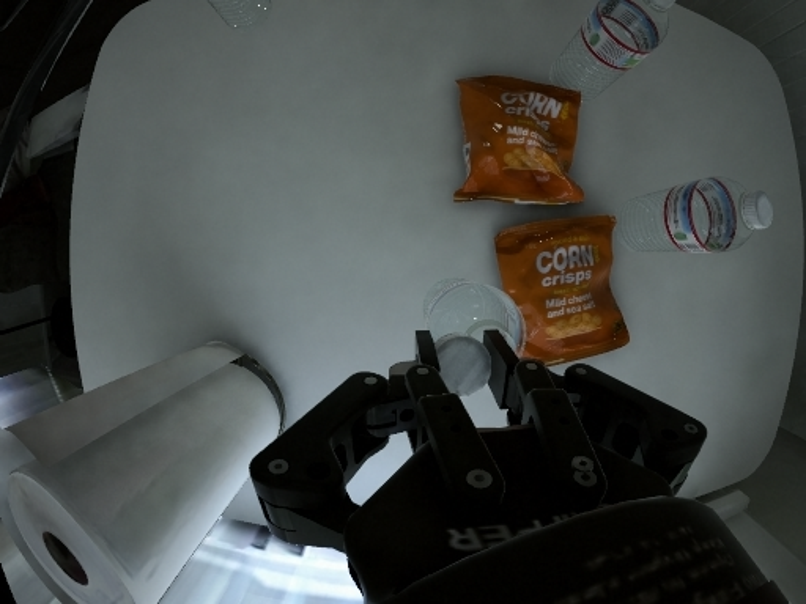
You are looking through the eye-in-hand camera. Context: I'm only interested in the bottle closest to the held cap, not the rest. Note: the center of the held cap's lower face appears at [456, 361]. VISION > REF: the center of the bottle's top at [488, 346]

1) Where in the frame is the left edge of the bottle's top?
[461, 346]

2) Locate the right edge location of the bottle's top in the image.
[514, 346]

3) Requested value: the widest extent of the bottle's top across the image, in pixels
54 px

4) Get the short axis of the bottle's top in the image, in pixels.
51 px

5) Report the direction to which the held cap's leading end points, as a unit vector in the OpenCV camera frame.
[-0.03, -0.02, 1.00]

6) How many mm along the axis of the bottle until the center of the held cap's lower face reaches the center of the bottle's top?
Unclear at this size: roughly 10 to 31 mm. A closer look would settle it.

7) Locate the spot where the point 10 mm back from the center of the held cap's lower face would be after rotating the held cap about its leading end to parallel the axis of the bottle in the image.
[459, 367]

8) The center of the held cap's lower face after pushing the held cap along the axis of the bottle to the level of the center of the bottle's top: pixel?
[450, 349]

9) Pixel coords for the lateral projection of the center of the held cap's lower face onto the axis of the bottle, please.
[498, 358]

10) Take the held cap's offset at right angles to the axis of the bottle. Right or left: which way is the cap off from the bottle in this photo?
It's off to the left.

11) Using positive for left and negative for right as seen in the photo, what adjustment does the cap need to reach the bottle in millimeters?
-20.6 mm

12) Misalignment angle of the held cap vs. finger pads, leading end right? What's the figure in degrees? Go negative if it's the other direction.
+1

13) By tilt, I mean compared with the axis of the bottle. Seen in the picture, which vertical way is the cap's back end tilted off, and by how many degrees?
Up, 5°

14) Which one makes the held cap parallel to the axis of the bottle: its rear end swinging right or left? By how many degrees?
Left, 3°

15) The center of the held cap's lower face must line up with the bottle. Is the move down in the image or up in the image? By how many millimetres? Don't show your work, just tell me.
Up, 1.4 mm
